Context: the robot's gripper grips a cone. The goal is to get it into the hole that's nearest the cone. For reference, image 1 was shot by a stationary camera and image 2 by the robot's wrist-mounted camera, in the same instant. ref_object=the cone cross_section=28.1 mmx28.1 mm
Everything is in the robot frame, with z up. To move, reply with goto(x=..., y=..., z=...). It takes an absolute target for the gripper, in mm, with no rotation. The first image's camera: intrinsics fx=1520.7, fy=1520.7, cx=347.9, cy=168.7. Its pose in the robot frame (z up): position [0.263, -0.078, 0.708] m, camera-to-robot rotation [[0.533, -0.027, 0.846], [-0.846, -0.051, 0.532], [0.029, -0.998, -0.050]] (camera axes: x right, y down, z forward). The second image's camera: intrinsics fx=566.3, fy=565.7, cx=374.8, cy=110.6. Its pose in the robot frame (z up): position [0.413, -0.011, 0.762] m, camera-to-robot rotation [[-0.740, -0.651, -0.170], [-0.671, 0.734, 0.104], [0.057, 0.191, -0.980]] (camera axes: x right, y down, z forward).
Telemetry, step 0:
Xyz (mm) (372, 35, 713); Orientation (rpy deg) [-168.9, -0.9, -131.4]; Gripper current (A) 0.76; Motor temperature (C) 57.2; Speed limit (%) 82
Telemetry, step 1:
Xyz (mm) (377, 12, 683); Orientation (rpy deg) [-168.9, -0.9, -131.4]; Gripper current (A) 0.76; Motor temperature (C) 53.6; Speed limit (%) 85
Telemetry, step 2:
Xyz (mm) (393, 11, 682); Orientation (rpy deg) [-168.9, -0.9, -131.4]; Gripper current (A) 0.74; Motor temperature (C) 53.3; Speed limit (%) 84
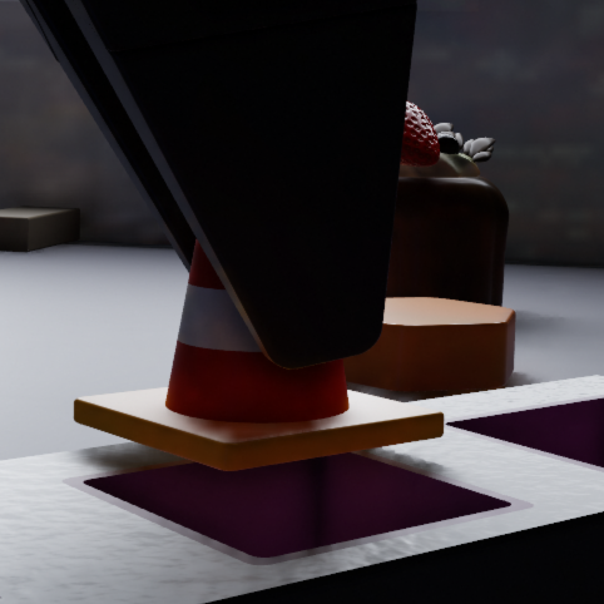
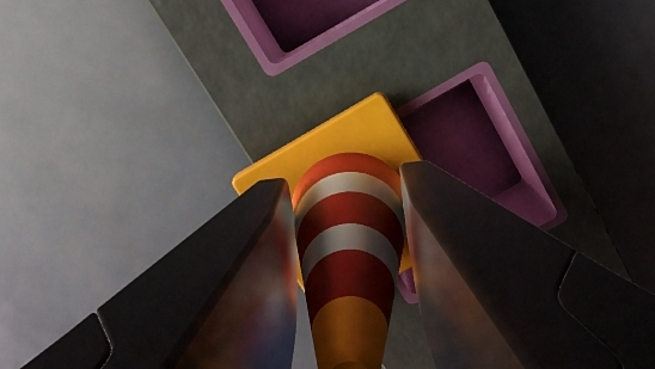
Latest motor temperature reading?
53.3 C
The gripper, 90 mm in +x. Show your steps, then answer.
Now at (393, 11, 682)
Move by (90, 0, 0)
x: 393 + 90 = 483
y: 11 + 0 = 11
z: 682 + 0 = 682
Final answer: goto(x=483, y=11, z=682)
